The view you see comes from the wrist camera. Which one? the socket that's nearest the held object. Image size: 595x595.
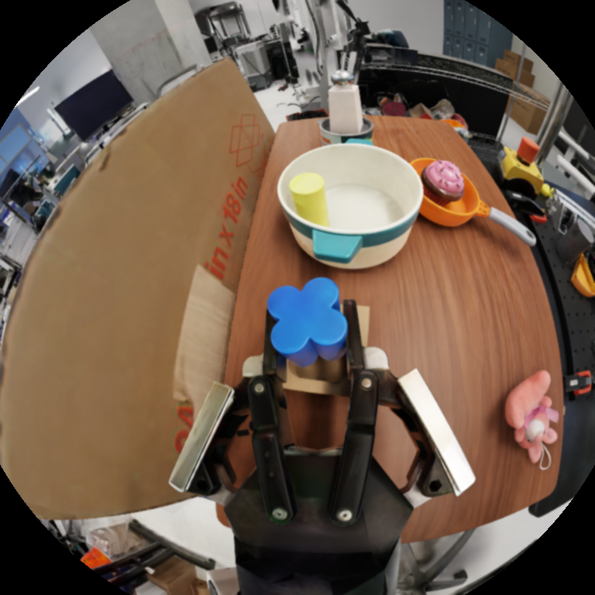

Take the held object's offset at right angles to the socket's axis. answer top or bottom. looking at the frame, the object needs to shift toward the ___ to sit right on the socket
bottom
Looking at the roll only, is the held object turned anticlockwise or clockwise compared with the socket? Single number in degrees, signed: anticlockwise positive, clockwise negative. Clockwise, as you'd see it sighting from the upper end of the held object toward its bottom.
19
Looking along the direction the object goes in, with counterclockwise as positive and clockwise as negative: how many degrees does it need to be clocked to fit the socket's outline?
-19°
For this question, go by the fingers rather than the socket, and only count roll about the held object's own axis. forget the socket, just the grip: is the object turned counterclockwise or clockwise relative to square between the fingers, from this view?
counterclockwise
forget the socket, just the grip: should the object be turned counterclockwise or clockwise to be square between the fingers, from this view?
clockwise
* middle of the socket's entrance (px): [320, 350]
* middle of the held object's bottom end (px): [315, 336]
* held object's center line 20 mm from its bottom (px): [311, 326]
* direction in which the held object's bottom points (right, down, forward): [0.19, 0.42, 0.89]
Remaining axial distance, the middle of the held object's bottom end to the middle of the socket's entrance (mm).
Unclear from nearly end-on: roughly 0 to 12 mm. A look from the side would settle it.
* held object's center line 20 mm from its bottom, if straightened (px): [311, 327]
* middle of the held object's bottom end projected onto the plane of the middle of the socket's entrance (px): [316, 338]
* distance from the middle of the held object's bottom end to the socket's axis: 9 mm
